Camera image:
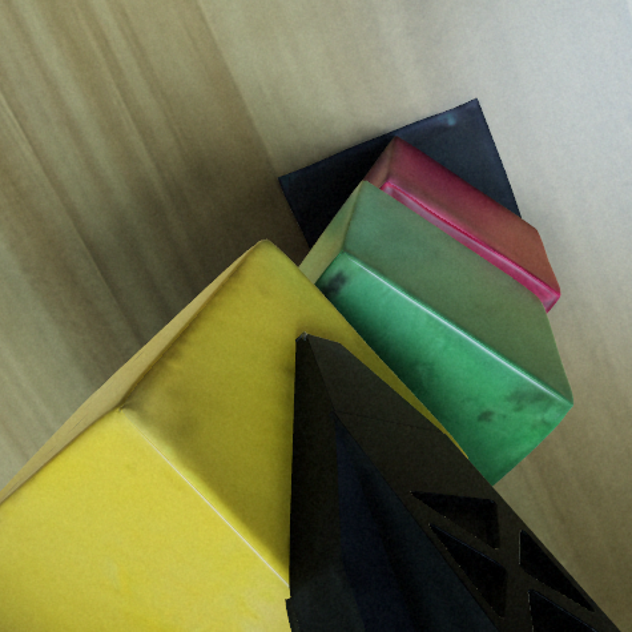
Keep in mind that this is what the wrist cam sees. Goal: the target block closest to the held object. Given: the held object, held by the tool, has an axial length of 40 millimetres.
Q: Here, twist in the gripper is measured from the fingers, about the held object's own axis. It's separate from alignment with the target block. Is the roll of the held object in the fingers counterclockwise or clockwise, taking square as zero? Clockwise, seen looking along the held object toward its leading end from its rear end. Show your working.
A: Across its leading end, its midline runs from (174, 315) to (367, 517)
Square in the fingers, that would run from (170, 319) to (372, 514)
So it's rolled about 2° clockwise
So: Clockwise

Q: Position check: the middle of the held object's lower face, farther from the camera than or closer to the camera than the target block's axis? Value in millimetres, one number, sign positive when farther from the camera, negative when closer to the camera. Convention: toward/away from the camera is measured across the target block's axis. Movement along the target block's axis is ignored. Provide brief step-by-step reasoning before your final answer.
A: Leading end at (272, 418), target block at (376, 424)
Gap along the axis ≈ 9.8 mm
Pushed straight on, it lands at (285, 383)
Its miss has a component of 16.9 px closer to the camera
Scale that way ≈ 5.74 px/mm
Offset = 16.9 / 5.74 = 2.9 mm
So: -2.9

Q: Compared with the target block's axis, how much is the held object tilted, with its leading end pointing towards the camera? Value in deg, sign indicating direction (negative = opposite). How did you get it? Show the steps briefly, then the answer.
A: If it were straight, the held object would be seen about 34° from end-on
It's seen about 38° from end-on
Its rear end leans 38 - 34 = 4° farther from the camera, so its leading end points closer to the camera
So: 4

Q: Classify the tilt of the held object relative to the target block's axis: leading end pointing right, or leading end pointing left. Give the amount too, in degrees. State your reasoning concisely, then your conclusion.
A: Leading end at (272, 418)
30 mm back along its center line: (186, 574)
If it were straight, that would be at (215, 573)
The difference has a component of 28.1 px left
At about 9.68 px/mm, that's 28.1 / 9.68 = 2.9 mm
Its rear end leans asin(2.9 / 30) = 6° that way, so its leading end points right
So: Right, 6°

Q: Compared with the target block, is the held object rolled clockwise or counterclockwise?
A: Clockwise

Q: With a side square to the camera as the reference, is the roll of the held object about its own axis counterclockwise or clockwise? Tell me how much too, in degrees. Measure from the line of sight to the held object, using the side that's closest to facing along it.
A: Clockwise, 21°
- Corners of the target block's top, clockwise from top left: (340, 247), (583, 408), (406, 572), (200, 438)
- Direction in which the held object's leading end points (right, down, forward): [0.35, -0.42, 0.84]
